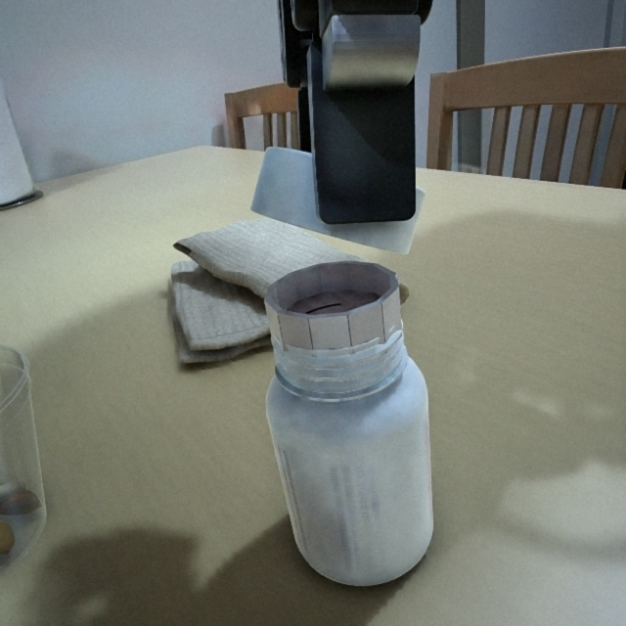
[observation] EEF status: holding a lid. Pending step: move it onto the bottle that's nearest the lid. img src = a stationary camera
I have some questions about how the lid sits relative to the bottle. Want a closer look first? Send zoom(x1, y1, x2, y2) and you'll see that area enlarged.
zoom(160, 60, 440, 340)
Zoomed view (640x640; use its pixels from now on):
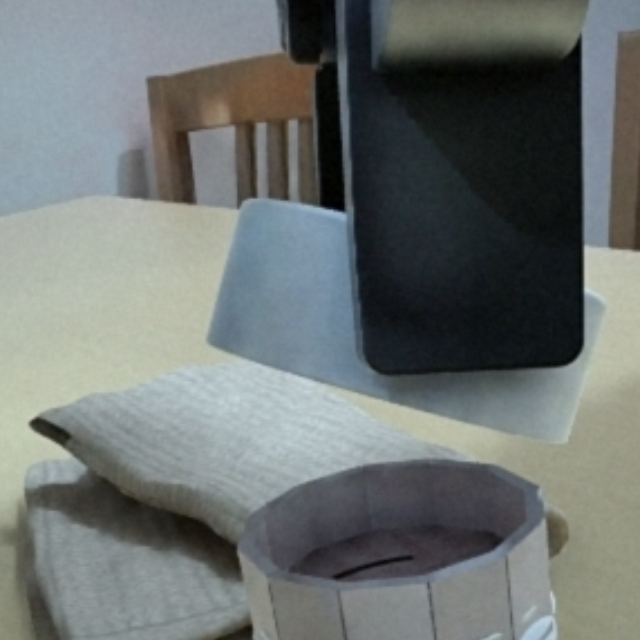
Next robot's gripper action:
Swing the lid's upper end 23° to the left and 15° toward the viewer, pivoting on its bottom. Move the lid 1.5 mm to the left and 2.3 mm toward the viewer. Then push it straight on.
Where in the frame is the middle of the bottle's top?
(390, 516)
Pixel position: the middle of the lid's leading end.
(386, 393)
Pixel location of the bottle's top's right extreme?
(545, 495)
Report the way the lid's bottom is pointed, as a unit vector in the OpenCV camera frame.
[-0.27, 0.94, 0.20]
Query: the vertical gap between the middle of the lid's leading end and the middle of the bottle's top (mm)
15.0 mm
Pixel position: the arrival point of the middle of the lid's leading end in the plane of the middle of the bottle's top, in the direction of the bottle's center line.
(401, 507)
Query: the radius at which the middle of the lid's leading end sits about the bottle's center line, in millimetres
2.7 mm
